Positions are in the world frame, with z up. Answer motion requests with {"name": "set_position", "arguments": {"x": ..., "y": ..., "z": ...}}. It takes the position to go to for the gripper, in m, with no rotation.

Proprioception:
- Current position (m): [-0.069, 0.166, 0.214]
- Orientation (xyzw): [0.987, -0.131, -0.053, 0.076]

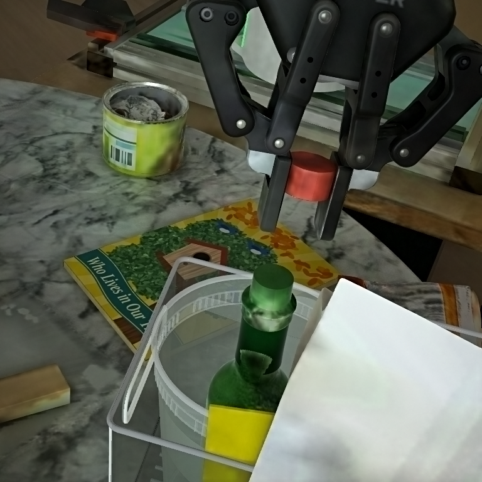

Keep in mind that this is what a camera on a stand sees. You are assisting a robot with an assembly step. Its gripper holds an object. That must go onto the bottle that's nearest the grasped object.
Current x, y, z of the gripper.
[-0.069, 0.166, 0.214]
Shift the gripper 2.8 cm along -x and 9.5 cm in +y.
{"name": "set_position", "arguments": {"x": -0.097, "y": 0.261, "z": 0.214}}
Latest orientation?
[0.987, -0.131, -0.053, 0.076]
